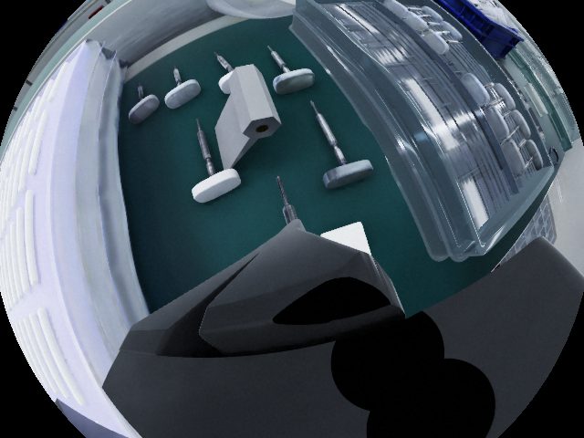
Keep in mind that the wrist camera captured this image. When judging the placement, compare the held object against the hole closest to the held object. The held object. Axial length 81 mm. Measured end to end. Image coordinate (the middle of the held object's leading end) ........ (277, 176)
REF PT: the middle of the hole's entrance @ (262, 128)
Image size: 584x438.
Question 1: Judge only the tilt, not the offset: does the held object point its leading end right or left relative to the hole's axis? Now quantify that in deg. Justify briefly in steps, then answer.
Leading end at (277, 176)
20 mm back along its center line: (288, 209)
If it were straight, that would be at (289, 211)
The difference has a component of 0.2 px left
At about 1.96 px/mm, that's 0.2 / 1.96 = 0.1 mm
Its back end leans asin(0.1 / 20) = 0° that way
Answer: 0 deg
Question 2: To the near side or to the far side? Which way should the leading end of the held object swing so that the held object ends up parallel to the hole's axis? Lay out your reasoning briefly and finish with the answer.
If it were straight, the held object would be seen about 71° from end-on
It's seen about 59° from end-on
Its back end leans 71 - 59 = 12° to the near side, so its leading end points to the far side
Answer: near side
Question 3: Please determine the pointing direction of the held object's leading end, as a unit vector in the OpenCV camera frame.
[-0.29, -0.90, 0.31]
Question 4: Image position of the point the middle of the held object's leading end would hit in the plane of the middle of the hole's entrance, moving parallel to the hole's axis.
(263, 131)
